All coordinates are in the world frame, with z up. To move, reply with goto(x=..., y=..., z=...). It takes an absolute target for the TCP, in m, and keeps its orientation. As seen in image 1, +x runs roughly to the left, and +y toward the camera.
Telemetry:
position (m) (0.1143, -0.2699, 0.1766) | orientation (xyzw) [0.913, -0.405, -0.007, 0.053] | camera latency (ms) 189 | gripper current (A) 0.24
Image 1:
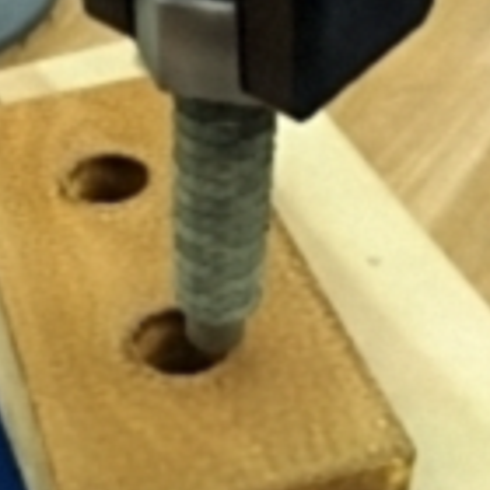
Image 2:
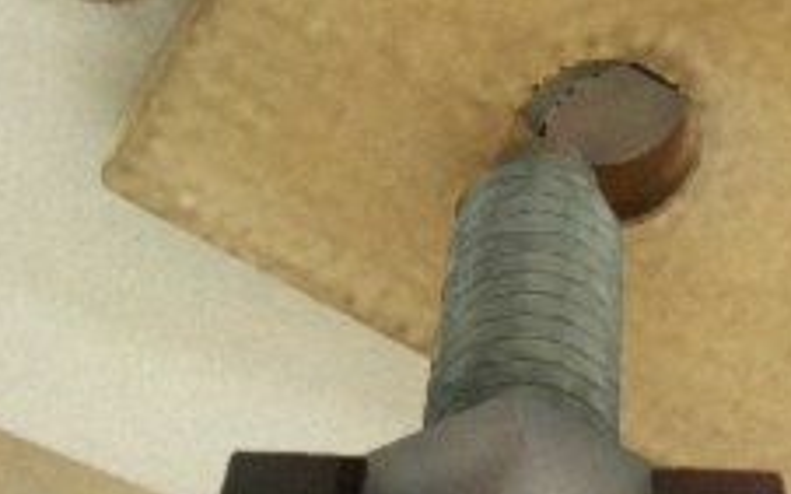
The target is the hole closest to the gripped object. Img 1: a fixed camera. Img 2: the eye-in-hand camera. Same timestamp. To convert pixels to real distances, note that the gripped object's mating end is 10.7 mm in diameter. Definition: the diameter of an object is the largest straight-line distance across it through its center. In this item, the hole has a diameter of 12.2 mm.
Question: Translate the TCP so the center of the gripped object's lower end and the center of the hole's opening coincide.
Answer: goto(x=0.1184, y=-0.2720, z=0.1740)
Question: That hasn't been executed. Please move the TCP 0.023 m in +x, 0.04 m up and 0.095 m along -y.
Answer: goto(x=0.1373, y=-0.3649, z=0.2166)
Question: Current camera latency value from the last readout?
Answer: 189 ms
